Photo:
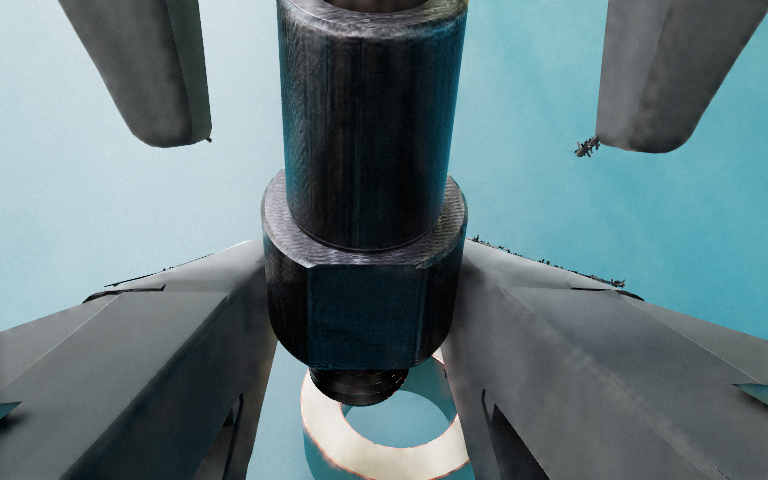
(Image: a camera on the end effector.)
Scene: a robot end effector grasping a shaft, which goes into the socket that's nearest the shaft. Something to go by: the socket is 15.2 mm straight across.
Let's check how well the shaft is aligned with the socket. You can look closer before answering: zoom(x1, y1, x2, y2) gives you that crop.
zoom(90, 40, 530, 480)
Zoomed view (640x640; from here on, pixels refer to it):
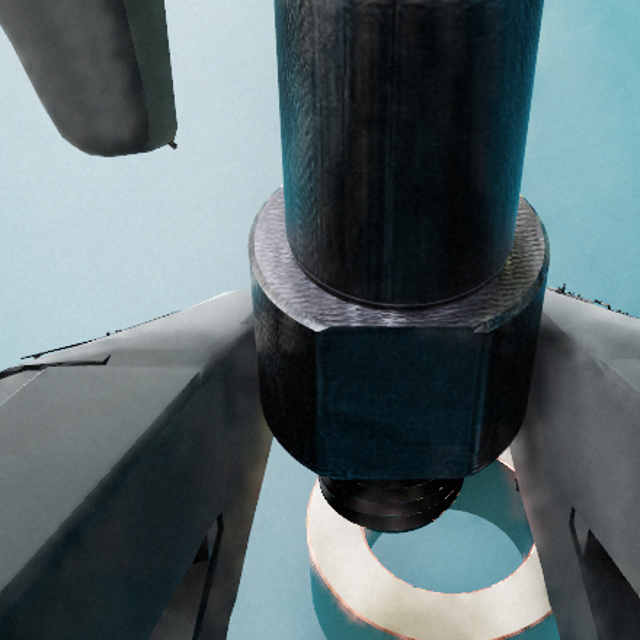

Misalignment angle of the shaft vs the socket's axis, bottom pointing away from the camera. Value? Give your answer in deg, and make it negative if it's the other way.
-1

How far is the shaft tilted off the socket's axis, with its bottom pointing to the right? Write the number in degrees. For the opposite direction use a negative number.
-1

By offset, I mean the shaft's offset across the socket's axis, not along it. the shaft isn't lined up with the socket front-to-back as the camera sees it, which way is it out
forward, toward the camera

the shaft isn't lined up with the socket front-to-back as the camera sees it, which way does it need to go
back, away from the camera

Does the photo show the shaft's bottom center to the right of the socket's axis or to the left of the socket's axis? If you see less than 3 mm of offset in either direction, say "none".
left

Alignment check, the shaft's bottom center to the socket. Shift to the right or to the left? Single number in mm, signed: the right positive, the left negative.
5.3
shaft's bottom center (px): (388, 481)
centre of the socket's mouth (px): (449, 515)
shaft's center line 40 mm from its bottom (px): (403, 60)
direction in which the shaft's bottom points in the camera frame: [-0.05, 0.73, 0.68]
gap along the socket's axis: 6.9 mm
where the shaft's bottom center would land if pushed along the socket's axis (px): (388, 529)
